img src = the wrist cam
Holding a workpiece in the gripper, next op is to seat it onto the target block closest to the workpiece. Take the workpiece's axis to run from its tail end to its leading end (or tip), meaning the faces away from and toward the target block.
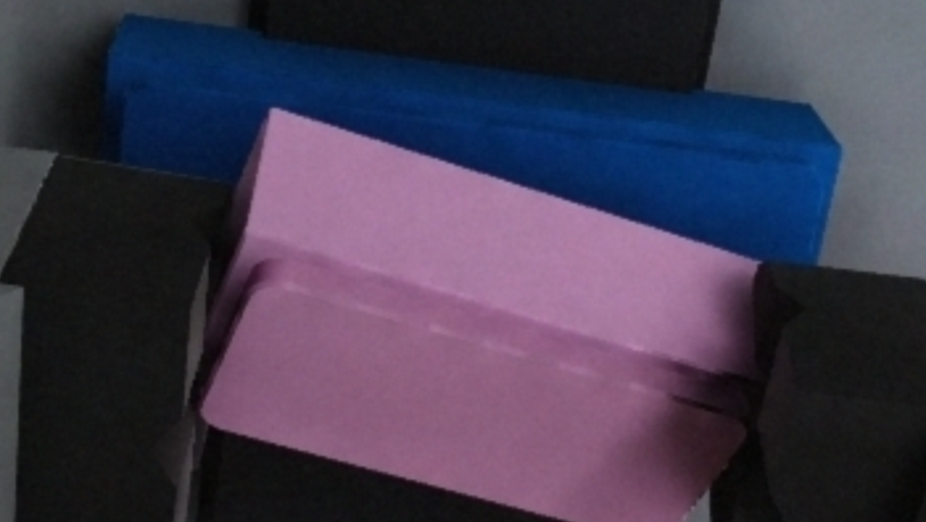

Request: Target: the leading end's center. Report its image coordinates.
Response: (488,274)

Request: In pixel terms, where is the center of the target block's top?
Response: (474,226)

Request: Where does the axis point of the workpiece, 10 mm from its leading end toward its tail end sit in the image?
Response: (476,402)

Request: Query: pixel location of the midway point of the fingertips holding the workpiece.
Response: (484,309)

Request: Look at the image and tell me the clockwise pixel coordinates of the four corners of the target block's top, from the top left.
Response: (120,77), (833,167), (790,359), (103,286)

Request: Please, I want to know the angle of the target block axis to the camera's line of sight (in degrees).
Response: 21

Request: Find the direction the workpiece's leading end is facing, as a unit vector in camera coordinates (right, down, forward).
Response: [0.01, -0.75, 0.67]

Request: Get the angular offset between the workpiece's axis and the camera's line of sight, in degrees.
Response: 48

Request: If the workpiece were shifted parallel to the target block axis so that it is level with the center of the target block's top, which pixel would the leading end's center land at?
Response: (478,221)

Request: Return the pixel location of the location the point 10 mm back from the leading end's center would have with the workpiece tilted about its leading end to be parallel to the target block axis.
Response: (500,341)

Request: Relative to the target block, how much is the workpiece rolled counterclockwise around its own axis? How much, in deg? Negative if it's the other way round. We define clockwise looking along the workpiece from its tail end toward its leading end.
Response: -12

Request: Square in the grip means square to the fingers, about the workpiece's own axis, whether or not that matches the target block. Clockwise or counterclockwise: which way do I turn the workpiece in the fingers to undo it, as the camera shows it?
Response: counterclockwise

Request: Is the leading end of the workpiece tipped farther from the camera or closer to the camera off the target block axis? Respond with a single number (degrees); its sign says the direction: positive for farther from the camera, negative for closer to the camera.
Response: -24

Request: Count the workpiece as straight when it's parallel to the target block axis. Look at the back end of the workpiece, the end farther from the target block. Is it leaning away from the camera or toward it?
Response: Away

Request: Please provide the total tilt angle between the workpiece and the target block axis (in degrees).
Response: 27

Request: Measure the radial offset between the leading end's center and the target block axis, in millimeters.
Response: 0
